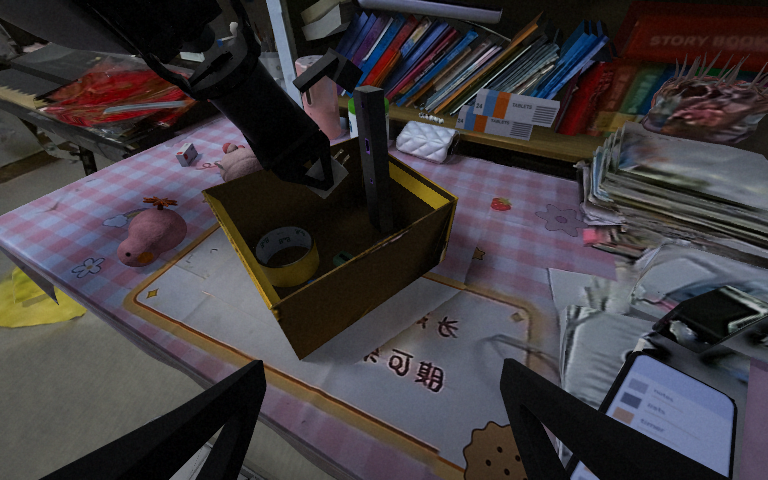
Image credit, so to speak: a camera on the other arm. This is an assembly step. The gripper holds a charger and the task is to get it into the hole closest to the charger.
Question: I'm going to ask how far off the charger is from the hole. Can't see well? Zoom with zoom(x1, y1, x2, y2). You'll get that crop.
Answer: zoom(290, 110, 390, 210)
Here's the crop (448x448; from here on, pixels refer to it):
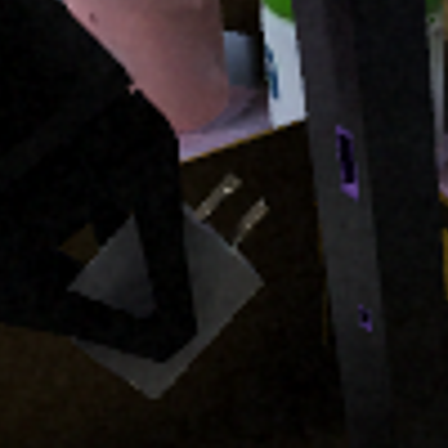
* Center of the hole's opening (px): (347, 162)
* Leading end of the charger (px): (250, 191)
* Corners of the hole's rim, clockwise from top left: (337, 131), (350, 138), (356, 194), (343, 185)
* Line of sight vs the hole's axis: 66 degrees
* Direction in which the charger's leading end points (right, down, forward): [0.69, -0.70, -0.16]
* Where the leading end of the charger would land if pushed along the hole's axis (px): (340, 165)
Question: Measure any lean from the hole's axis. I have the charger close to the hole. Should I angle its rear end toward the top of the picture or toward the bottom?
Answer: Top
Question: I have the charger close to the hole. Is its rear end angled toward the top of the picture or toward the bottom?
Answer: Bottom
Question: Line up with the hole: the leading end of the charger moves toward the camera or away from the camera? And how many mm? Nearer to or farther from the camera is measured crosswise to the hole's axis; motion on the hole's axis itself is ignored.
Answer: Unclear from this view: probably between 15.0 mm toward and 1.0 mm toward. A closer look or another angle would help.
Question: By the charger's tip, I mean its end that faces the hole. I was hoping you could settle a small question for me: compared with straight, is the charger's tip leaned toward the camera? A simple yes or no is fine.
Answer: Yes
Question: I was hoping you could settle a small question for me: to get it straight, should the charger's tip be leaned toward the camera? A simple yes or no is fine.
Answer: No
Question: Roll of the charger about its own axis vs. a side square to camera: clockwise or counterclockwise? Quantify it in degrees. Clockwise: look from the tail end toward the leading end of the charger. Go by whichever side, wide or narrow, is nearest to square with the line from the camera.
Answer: Unclear from this view: somewhere between 53 degrees clockwise and 12 degrees clockwise. A closer look or another angle would help.
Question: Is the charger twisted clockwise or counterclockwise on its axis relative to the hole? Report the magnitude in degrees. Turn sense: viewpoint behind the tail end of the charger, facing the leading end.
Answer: Unclear from this view: probably between 16 degrees clockwise and 25 degrees counterclockwise. I'd look again from closer, or from another side.
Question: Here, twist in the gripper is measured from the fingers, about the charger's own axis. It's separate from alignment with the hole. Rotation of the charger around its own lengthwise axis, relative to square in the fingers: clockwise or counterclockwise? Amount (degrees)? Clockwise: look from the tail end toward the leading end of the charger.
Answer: Can't tell exactly from this view: somewhere between 5 degrees clockwise and 36 degrees counterclockwise. A closer look or another angle would help.
